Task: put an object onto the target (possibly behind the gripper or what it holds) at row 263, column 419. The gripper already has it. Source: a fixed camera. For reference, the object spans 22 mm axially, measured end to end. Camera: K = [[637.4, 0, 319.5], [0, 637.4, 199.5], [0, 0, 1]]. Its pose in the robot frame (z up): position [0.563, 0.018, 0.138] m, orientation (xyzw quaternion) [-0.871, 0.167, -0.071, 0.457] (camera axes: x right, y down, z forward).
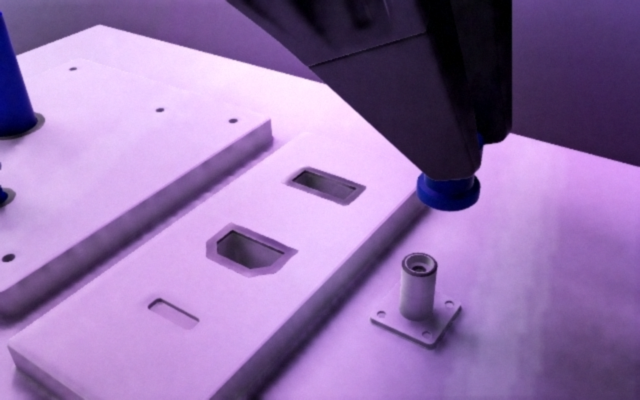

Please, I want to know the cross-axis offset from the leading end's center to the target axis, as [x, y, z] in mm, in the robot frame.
[-8.7, -4.5, 0.0]
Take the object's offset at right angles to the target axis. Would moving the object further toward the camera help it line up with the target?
Yes
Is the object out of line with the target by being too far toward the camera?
No
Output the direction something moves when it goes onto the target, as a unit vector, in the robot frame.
[0.00, 0.00, -1.00]
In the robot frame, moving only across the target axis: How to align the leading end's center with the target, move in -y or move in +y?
-y
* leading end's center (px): (447, 194)
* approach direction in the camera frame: [0.03, 0.82, 0.57]
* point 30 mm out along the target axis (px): (428, 153)
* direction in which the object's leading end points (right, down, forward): [0.04, 0.80, 0.59]
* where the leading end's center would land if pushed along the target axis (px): (442, 243)
